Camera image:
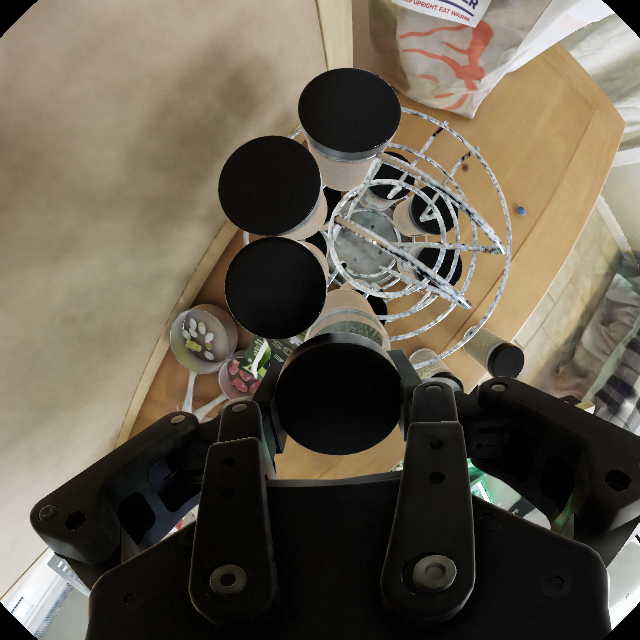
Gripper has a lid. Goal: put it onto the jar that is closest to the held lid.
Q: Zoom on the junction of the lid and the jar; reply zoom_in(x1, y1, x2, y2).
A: zoom_in(240, 250, 440, 450)
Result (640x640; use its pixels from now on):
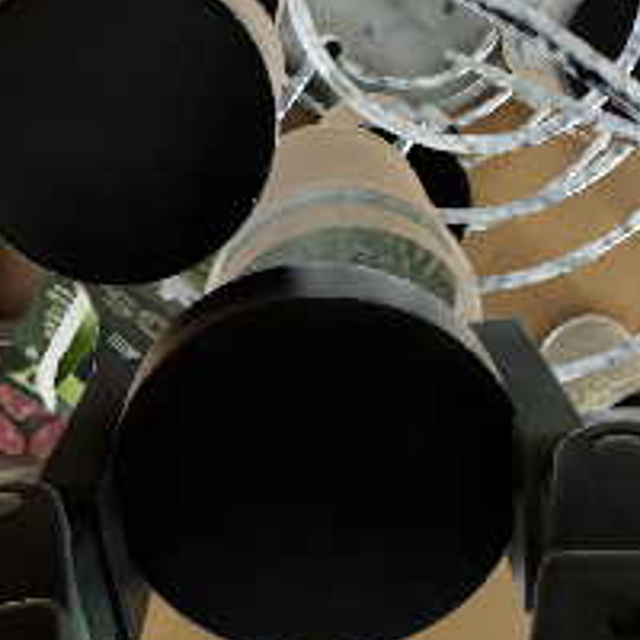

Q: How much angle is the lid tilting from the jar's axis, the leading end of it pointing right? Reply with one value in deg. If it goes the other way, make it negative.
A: -1
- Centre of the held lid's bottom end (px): (316, 445)
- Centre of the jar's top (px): (342, 329)
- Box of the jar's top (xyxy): [201, 190, 482, 453]
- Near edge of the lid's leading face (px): (302, 261)
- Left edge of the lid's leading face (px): (126, 456)
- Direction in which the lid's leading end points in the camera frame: [0.03, -0.24, 0.97]
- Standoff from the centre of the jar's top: 38 mm
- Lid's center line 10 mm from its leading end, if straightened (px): (317, 488)
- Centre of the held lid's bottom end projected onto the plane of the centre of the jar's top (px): (313, 330)
